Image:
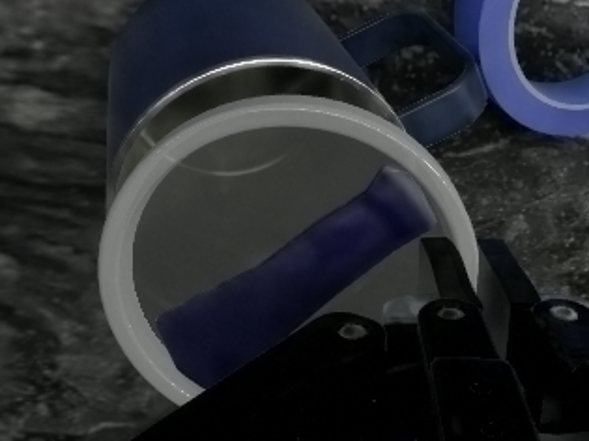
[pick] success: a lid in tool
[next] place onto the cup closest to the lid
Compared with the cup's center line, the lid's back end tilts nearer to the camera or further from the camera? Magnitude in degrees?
12 deg nearer
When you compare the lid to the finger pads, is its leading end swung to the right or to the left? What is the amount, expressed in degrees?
0 deg
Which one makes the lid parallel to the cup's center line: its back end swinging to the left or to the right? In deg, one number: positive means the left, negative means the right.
-11
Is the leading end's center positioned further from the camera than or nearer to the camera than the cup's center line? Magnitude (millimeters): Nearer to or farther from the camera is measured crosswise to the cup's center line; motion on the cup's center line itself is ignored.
1.2 mm further
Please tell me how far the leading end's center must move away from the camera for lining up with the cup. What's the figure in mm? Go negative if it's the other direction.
-1.2
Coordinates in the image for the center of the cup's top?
[270, 209]
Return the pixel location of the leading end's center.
[291, 272]
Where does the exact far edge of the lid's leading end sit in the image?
[332, 414]
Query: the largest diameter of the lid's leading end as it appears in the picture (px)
366
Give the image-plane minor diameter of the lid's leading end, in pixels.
322
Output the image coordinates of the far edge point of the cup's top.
[308, 320]
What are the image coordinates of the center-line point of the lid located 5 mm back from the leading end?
[290, 282]
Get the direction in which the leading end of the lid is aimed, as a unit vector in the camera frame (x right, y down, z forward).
[-0.01, -0.39, 0.92]
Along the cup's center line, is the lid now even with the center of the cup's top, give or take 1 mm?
No
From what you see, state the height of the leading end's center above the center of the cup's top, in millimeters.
28.4
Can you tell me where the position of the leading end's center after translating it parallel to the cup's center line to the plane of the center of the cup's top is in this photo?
[270, 212]
